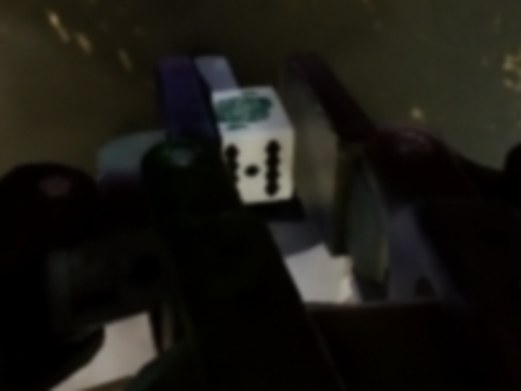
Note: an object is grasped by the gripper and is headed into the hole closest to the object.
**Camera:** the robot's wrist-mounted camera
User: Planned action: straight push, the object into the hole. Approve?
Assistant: No. Twist the object 4° clockwise, as seen from its rear end. Then push it straight in.

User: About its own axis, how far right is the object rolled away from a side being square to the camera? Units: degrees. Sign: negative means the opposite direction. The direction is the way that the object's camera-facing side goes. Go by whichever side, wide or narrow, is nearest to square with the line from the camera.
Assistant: 14

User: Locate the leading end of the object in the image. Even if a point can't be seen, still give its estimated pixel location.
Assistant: (241, 179)

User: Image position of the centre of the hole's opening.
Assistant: (243, 189)

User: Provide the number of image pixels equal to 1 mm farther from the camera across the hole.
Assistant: 3.1

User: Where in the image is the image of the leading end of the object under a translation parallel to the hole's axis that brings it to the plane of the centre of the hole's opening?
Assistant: (241, 189)

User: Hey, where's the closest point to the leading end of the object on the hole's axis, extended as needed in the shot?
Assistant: (243, 179)
